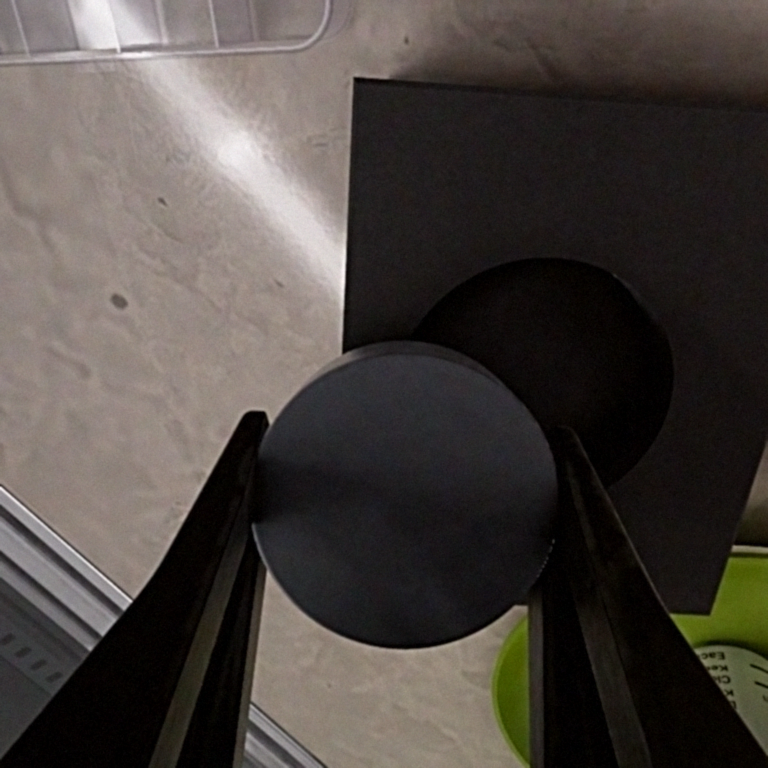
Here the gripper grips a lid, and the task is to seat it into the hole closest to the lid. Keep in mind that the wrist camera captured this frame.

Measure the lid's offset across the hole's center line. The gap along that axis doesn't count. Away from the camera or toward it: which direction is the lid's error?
Away from the camera.

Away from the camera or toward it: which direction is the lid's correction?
Toward the camera.

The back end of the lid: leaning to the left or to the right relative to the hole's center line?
Right

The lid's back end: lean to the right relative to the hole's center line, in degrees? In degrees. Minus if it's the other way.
3

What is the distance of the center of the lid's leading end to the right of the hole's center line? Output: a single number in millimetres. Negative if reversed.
-28.0

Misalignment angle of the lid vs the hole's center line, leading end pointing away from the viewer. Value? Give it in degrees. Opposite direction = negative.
12
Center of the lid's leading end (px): (402, 473)
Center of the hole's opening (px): (533, 395)
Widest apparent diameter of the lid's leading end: 267 px
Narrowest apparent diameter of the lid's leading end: 256 px
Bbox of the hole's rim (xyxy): [396, 257, 673, 513]
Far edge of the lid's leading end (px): (440, 593)
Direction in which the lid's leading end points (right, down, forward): [0.02, -0.16, 0.99]
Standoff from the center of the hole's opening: 14.5 mm
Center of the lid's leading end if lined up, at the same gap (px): (551, 427)
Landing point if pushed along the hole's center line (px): (401, 438)
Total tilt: 13°
